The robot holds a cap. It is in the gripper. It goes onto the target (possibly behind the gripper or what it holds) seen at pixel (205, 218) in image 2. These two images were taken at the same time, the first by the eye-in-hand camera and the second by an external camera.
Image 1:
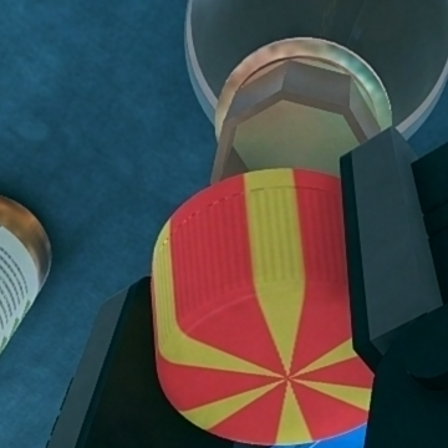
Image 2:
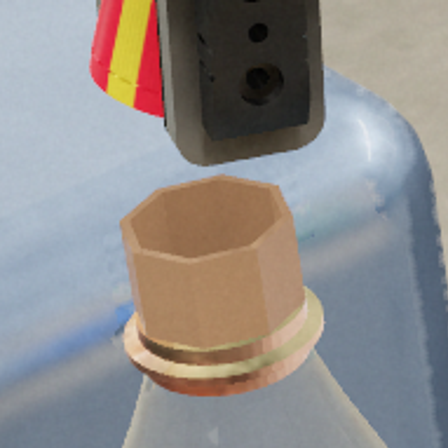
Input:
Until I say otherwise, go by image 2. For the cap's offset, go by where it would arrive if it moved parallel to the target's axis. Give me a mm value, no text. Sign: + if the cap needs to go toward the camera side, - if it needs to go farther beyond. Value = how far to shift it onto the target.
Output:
-1
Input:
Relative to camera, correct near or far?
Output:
Far
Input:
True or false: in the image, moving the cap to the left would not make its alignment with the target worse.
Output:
True
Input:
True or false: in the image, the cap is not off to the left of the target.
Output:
True
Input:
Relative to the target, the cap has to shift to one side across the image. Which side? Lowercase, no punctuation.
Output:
left
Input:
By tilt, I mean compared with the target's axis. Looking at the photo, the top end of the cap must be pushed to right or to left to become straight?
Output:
left
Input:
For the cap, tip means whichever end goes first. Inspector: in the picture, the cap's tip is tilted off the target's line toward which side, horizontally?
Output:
Left
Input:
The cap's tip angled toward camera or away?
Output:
toward
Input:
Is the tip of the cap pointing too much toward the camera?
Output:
Yes
